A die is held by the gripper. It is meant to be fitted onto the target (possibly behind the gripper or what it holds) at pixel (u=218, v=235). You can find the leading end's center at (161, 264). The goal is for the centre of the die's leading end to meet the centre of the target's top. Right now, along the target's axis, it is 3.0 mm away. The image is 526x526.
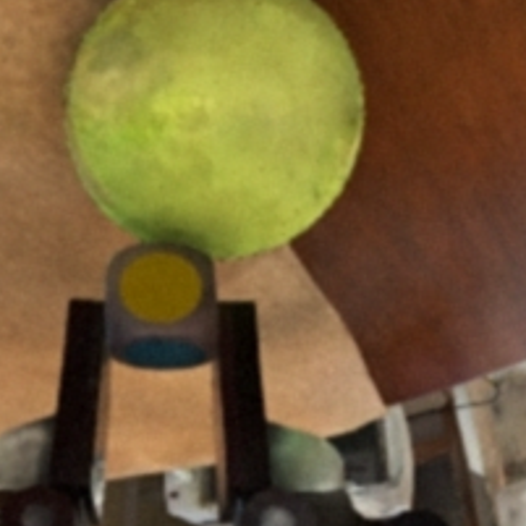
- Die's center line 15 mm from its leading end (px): (161, 334)
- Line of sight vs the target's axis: 56.7°
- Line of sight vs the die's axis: 62.0°
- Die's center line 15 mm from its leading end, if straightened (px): (160, 332)
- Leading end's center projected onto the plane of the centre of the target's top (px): (162, 251)
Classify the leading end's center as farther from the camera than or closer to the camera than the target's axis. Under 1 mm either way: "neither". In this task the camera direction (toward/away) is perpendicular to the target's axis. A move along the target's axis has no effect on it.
Farther
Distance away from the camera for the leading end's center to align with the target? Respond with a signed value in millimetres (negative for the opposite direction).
-5
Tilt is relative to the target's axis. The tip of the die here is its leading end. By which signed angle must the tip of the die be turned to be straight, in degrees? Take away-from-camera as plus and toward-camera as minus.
+3.3°
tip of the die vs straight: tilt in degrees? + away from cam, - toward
-3.3°
